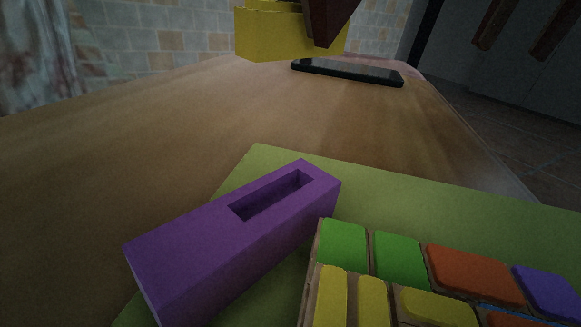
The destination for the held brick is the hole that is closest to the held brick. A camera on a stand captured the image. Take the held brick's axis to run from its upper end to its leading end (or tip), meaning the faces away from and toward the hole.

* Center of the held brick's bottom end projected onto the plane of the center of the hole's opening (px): [281, 182]
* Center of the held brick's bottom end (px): [295, 54]
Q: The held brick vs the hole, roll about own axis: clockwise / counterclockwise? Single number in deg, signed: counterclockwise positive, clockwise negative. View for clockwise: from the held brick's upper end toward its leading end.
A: -3
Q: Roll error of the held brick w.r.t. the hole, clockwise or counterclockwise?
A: Clockwise
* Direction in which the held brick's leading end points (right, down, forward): [-0.10, 0.82, 0.56]
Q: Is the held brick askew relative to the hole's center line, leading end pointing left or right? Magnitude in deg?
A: 1° right
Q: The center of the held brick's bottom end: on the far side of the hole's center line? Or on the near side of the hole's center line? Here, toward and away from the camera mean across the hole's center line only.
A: Far side
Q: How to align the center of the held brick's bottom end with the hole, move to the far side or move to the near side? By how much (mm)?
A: 5.0 mm to the near side
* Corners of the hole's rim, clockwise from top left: [226, 205], [297, 168], [314, 179], [244, 222]
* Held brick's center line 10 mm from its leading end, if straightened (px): [300, 10]
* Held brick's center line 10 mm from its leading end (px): [299, 10]
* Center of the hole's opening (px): [275, 191]
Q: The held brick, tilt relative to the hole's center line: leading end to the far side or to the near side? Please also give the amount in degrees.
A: 1° to the far side
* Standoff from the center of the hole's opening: 42.9 mm
